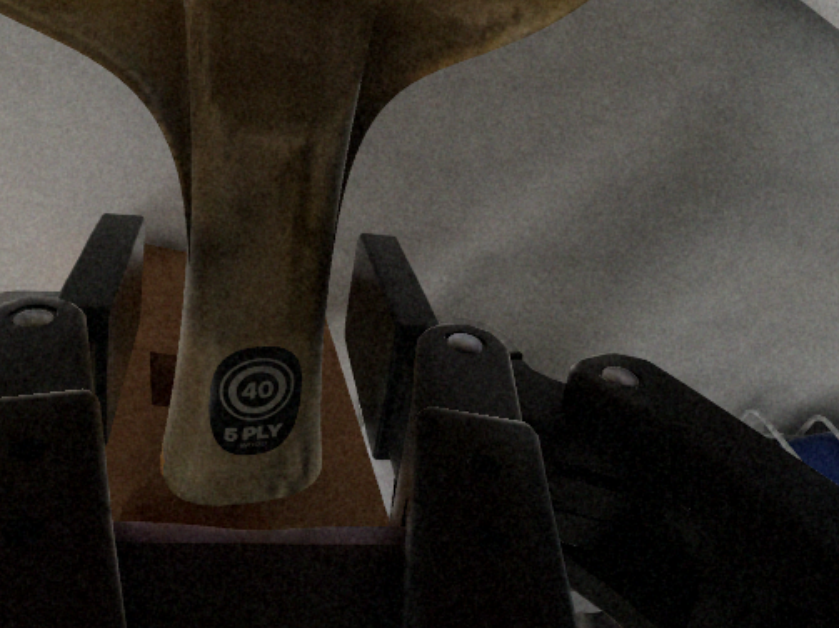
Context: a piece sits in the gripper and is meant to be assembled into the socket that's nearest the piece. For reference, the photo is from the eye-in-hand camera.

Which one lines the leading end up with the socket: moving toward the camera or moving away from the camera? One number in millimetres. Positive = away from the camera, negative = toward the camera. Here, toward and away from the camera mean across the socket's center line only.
-5.8

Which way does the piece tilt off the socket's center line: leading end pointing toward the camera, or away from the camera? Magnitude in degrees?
5° away

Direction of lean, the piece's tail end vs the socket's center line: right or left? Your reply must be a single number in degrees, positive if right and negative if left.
-15

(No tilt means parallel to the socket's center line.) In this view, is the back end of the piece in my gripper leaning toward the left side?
Yes

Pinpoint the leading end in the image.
(241, 458)

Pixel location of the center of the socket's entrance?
(199, 535)

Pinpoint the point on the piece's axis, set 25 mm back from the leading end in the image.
(251, 370)

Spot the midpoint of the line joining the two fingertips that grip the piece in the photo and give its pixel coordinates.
(249, 271)

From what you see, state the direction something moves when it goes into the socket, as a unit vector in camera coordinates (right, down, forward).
[-0.40, 0.81, 0.42]

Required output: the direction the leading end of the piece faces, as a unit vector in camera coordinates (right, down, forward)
[-0.15, 0.87, 0.48]

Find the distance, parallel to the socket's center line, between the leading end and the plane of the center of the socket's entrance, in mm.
19.8 mm

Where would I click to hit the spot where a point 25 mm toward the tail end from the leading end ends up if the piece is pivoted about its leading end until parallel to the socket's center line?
(284, 375)

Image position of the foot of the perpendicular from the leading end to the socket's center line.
(229, 476)

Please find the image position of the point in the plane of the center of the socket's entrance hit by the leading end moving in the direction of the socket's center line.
(211, 517)

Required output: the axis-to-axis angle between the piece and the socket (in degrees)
15
